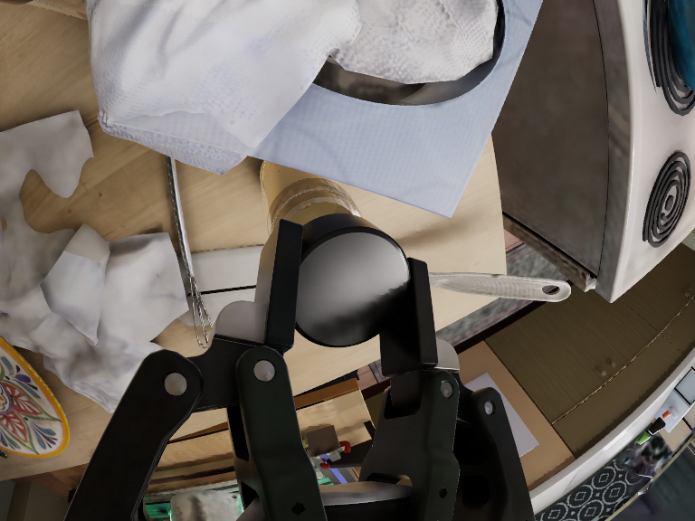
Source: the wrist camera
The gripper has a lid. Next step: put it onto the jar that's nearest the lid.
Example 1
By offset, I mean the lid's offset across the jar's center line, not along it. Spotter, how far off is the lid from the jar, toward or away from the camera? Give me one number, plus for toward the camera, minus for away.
-1.7 mm

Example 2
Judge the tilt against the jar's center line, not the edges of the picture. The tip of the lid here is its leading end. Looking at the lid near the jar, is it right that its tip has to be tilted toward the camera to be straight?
Yes

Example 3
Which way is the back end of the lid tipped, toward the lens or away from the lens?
Toward the lens
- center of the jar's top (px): (321, 241)
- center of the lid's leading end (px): (335, 272)
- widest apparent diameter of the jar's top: 92 px
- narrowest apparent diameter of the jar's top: 80 px
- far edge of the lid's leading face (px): (356, 316)
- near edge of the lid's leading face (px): (310, 220)
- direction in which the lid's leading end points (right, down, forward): [-0.34, -0.35, 0.87]
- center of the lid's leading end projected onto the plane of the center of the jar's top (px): (322, 244)
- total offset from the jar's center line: 1.7 mm
